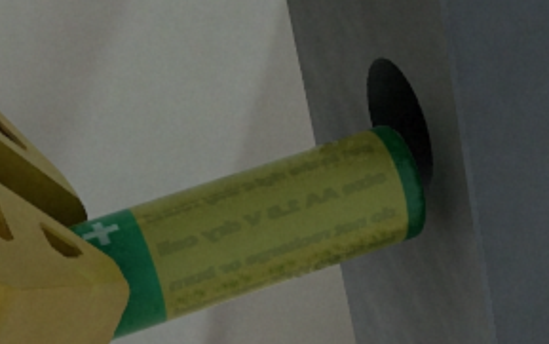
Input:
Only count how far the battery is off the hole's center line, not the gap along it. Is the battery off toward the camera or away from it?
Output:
toward
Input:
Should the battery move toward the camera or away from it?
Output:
away
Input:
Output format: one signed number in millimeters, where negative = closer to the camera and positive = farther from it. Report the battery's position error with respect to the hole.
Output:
-2.7
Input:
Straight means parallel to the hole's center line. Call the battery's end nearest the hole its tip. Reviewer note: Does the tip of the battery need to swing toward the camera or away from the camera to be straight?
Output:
The tip needs to swing 2° away from the camera.
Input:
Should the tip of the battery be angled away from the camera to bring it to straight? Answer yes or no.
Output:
yes
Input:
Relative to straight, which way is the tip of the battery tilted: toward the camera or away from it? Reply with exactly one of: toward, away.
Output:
toward
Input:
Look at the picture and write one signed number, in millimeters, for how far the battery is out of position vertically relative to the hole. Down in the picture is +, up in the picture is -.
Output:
+5.9 mm
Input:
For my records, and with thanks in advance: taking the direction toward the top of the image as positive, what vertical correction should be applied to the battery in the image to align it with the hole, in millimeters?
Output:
+5.9 mm
